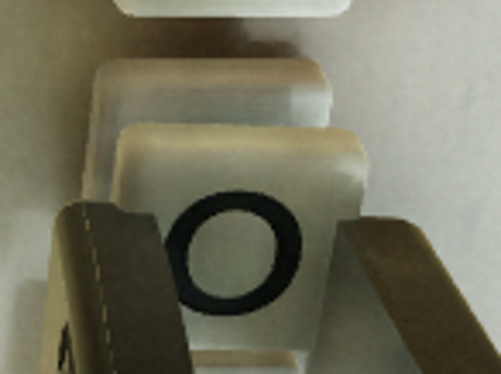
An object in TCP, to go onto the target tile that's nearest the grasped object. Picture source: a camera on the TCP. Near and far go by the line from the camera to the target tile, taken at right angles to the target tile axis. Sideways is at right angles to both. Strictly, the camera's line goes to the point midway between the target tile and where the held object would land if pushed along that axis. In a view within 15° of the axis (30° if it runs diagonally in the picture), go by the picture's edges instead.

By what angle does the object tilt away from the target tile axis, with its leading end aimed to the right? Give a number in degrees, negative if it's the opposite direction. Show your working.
Leading end at (225, 226)
10 mm back along its center line: (248, 297)
If it were straight, that would be at (253, 302)
The difference has a component of 3.2 px to the left
At about 13.34 px/mm, that's 3.2 / 13.34 = 0.2 mm
Its tail end leans asin(0.2 / 10) = 1° that way, so its leading end points to the right
Answer: 1
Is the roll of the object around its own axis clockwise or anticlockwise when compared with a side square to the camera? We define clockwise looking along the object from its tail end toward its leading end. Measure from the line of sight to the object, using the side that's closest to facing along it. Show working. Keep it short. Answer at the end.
Across its leading end, its midline runs from (107, 223) to (343, 229)
Square to the camera, that would run from (111, 261) to (341, 190)
So it's rolled about 22° clockwise
Answer: clockwise
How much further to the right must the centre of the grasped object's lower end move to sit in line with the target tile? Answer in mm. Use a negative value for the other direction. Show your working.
Leading end at (225, 226), target tile at (207, 183)
Gap along the axis ≈ 6.2 mm
Pushed straight on, it lands at (209, 183)
Its miss has a component of 1.4 px to the right
Scale that way ≈ 12.26 px/mm
Offset = 1.4 / 12.26 = 0.1 mm
Answer: -0.1
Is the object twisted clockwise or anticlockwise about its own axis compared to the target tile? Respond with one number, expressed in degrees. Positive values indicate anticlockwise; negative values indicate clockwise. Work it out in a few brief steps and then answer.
Across its leading end, its midline runs from (107, 223) to (343, 229)
Matched to the target tile, that would run from (107, 223) to (343, 228)
So it's rolled about 0°
Answer: 0
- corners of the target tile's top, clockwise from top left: (104, 84), (339, 84), (304, 276), (82, 277)
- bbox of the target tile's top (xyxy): [82, 84, 339, 277]
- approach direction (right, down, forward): [-0.04, -0.51, 0.86]
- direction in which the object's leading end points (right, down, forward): [0.00, -0.47, 0.88]
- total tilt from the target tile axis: 4°
